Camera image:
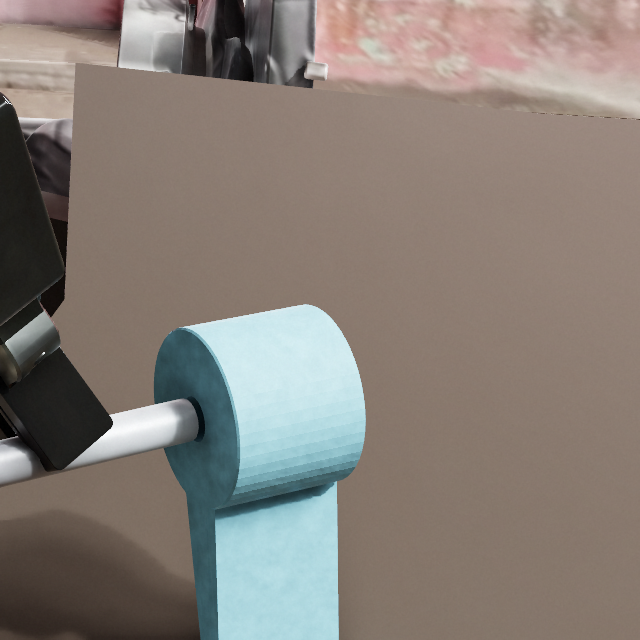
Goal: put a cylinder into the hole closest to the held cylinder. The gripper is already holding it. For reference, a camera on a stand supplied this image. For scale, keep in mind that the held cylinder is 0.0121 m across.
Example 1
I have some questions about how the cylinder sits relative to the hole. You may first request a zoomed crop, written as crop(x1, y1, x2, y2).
crop(80, 320, 240, 480)
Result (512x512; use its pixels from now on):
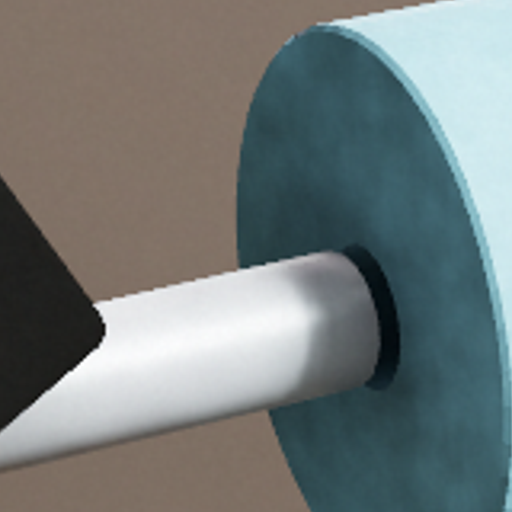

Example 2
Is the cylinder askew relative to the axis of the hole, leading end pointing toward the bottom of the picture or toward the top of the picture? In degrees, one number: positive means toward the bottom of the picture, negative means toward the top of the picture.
-1.3

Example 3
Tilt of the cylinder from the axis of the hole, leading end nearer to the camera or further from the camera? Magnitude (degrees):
further, 4.2 degrees

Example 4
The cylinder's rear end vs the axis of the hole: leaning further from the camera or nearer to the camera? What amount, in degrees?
nearer, 4.2 degrees

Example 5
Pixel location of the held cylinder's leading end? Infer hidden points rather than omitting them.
(344, 318)

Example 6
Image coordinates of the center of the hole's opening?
(365, 317)

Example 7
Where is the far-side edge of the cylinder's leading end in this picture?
(311, 325)

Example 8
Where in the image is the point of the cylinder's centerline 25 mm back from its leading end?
(92, 378)

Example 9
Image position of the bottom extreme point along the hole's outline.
(380, 391)

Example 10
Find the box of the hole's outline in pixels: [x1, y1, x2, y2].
[331, 243, 400, 391]

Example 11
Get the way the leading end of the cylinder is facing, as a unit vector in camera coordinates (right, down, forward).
[0.82, -0.18, 0.54]

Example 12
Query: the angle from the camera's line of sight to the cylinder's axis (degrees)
61.0 degrees

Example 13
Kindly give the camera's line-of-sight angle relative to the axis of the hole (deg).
65.1 degrees

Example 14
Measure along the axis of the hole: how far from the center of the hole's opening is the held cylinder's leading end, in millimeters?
2.1 mm

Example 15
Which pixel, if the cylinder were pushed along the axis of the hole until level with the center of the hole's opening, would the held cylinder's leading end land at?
(366, 313)

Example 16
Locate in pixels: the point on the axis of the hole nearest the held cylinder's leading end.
(343, 322)
